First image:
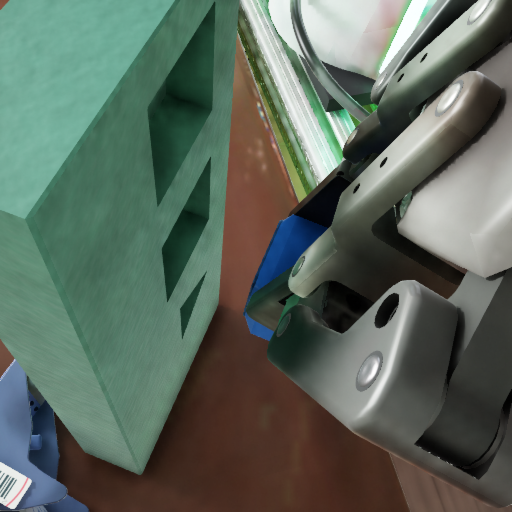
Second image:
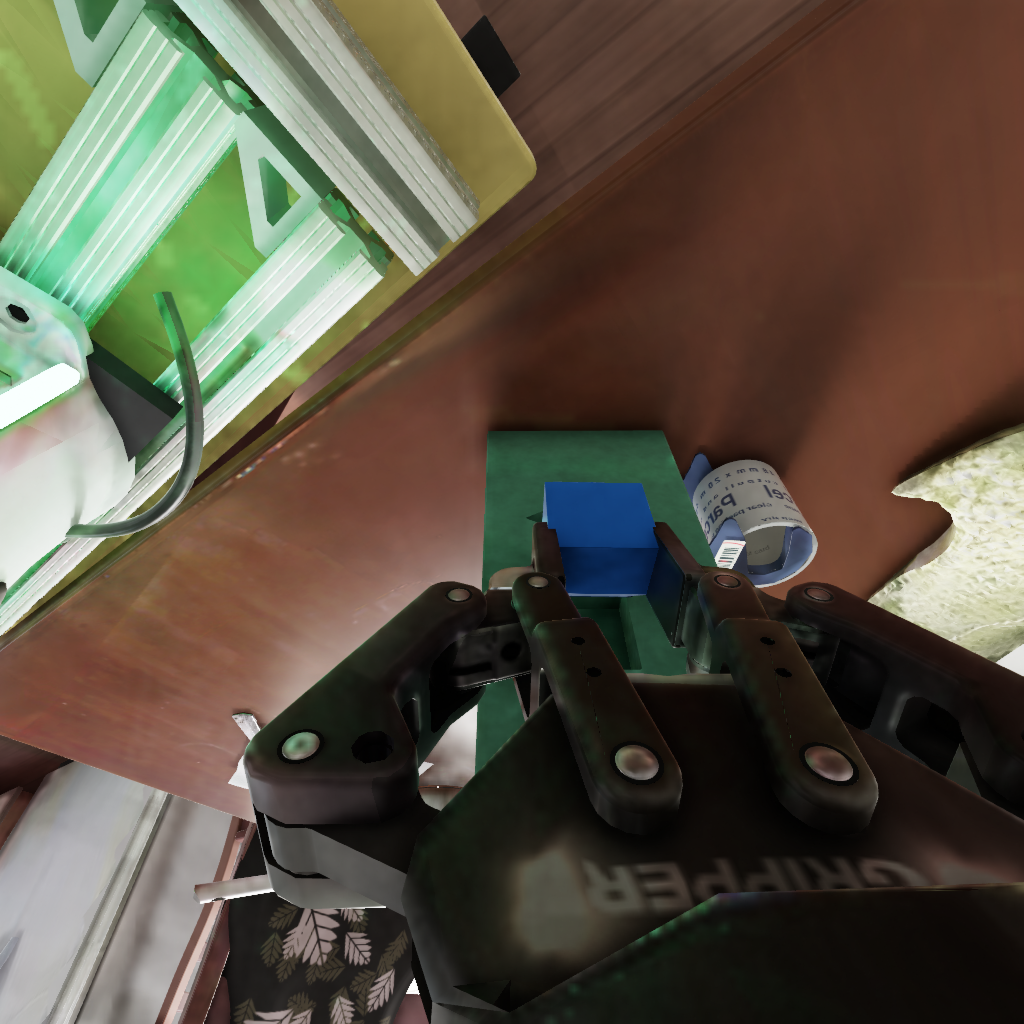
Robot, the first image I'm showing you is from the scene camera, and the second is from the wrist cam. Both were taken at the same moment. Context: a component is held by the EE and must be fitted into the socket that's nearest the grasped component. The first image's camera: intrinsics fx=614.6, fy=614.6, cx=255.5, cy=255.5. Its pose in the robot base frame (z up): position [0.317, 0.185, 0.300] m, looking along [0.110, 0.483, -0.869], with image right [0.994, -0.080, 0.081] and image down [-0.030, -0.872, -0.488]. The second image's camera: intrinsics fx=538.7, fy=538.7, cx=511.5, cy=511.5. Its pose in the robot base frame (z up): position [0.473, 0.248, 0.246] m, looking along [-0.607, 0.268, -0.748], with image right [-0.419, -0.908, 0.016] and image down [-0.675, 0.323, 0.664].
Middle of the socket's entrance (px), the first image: (188, 231)
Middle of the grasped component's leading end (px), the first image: (261, 267)
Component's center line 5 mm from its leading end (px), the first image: (275, 273)
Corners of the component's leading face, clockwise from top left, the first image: (282, 213), (269, 255), (240, 320), (251, 283)
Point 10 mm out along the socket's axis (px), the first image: (216, 242)
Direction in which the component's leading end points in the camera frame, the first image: [-0.92, -0.38, 0.06]
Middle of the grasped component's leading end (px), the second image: (591, 568)
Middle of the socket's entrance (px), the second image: (581, 625)
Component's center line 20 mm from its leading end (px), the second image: (597, 521)
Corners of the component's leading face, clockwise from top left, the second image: (547, 540), (625, 541), (639, 599), (551, 598)
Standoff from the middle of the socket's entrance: 26.3 mm
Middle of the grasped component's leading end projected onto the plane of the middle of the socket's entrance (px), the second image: (583, 616)
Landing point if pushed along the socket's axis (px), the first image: (186, 240)
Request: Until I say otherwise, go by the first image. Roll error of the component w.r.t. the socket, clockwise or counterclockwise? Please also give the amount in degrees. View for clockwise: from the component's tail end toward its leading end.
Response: Clockwise, 1.1°
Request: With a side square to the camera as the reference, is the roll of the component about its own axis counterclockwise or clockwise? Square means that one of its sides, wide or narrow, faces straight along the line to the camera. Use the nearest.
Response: Clockwise
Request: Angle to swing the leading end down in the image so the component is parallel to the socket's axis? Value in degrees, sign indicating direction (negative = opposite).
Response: 2.1
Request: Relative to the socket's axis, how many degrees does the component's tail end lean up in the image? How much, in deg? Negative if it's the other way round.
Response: -2.1
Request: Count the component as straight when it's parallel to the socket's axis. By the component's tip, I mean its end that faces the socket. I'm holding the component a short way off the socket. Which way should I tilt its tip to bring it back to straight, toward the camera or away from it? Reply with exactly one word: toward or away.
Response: away
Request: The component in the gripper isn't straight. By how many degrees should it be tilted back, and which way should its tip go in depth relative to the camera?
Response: 2.5°, tip away from the camera
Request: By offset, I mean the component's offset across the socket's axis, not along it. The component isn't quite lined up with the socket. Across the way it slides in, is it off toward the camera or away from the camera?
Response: away
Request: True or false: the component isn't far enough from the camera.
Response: False
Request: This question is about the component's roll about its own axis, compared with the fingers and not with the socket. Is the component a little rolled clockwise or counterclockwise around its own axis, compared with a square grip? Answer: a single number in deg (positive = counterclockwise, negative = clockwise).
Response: -1.3
